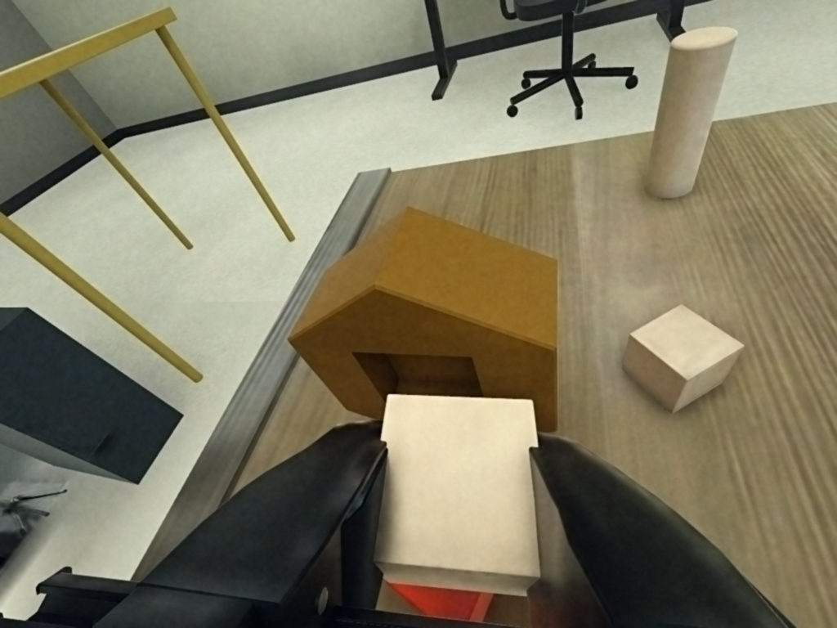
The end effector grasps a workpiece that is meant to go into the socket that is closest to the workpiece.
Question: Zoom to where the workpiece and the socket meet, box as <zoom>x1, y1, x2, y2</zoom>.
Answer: <zoom>240, 178, 690, 628</zoom>
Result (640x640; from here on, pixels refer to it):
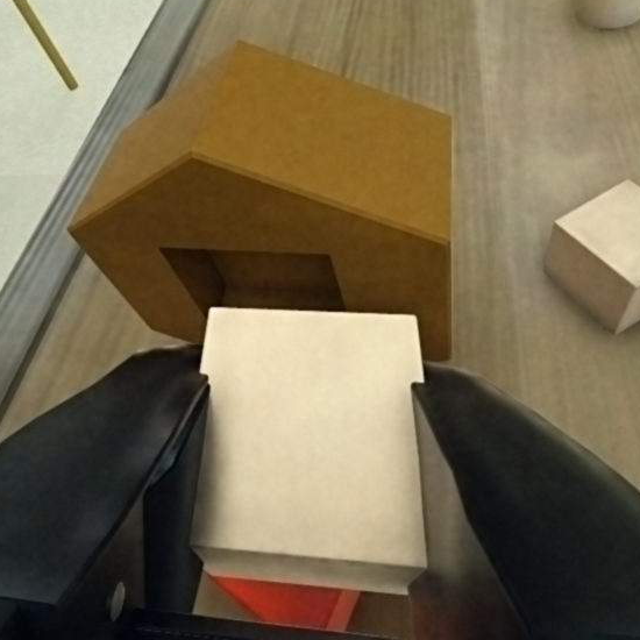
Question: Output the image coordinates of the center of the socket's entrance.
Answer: [262, 298]
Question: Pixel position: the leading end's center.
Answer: [310, 353]
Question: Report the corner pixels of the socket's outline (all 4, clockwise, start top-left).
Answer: [157, 247], [329, 254], [355, 343], [213, 329]
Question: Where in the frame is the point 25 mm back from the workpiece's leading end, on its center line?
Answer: [307, 540]
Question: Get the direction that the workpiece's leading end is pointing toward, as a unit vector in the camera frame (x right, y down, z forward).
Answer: [0.09, -0.76, 0.65]
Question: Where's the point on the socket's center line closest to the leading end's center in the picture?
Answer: [245, 365]
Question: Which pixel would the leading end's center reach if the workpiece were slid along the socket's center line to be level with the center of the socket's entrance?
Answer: [323, 280]
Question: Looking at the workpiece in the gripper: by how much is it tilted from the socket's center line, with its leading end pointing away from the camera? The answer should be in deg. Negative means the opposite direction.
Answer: 2
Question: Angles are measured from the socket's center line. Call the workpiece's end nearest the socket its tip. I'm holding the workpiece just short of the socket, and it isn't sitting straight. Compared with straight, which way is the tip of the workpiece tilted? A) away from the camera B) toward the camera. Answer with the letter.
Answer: A
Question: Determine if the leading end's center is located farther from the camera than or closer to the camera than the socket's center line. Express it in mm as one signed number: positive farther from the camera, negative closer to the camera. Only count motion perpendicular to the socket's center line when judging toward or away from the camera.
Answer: -11.7
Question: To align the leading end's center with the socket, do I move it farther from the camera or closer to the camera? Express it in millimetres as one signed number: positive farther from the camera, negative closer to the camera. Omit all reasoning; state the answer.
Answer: 11.7
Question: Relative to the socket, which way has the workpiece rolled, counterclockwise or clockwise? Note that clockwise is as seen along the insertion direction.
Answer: Clockwise
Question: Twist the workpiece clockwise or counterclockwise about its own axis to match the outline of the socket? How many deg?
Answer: Counterclockwise, 11°
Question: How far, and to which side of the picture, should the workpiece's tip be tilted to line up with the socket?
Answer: 8° to the right
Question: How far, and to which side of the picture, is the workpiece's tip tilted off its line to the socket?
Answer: 8° to the left
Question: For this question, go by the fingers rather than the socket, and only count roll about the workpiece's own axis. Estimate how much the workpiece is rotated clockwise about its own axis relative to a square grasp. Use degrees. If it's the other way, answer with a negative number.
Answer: 0
